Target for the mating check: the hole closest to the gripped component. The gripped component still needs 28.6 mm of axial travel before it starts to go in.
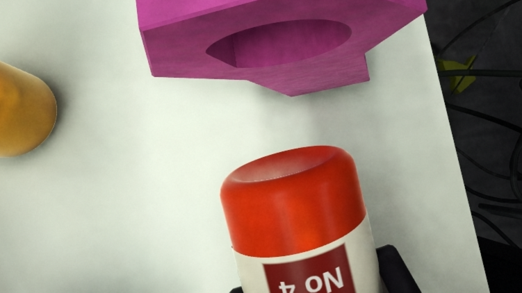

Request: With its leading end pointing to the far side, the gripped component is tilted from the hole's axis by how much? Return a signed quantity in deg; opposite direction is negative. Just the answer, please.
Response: -13
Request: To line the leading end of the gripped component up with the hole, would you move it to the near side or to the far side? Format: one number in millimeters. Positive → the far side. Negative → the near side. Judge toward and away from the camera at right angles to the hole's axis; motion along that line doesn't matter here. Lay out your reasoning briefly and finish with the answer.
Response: Leading end at [283, 161], hole at [278, 47]
Gap along the axis ≈ 28.6 mm
Pushed straight in, it lands at [264, 46]
Its miss has a component of 2.8 px to the near side
Scale that way ≈ 1.13 px/mm
Offset = 2.8 / 1.13 = 2.5 mm
Answer: 2.5
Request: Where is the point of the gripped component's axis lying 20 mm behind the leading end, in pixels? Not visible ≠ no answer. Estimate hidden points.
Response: [303, 242]
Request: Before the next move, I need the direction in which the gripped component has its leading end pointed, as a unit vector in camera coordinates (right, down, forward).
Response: [-0.24, -0.97, -0.06]
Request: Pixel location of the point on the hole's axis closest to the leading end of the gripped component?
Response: [297, 159]
